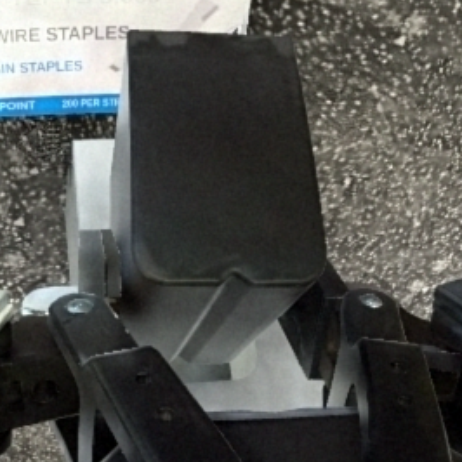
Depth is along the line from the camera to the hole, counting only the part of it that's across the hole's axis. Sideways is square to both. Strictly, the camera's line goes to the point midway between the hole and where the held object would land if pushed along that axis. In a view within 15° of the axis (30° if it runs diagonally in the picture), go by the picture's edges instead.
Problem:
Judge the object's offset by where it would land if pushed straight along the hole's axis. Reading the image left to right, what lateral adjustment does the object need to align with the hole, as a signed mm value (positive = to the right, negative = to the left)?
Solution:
+4.2 mm

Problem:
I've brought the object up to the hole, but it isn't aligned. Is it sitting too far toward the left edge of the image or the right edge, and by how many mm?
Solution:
The left edge, 4.2 mm

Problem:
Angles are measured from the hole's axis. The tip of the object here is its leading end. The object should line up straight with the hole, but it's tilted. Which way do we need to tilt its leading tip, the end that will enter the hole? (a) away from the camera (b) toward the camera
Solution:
b

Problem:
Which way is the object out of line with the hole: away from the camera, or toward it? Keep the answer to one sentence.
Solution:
It is out of line away from the camera.

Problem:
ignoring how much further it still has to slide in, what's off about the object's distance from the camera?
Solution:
it's too far

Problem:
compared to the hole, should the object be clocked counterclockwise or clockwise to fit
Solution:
counterclockwise

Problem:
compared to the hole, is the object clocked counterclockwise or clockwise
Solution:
clockwise

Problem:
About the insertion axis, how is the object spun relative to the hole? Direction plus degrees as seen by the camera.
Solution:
CW 4°

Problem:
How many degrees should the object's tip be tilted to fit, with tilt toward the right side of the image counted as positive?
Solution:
3°

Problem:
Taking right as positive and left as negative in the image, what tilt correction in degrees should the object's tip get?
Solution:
3°

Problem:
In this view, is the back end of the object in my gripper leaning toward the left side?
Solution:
No
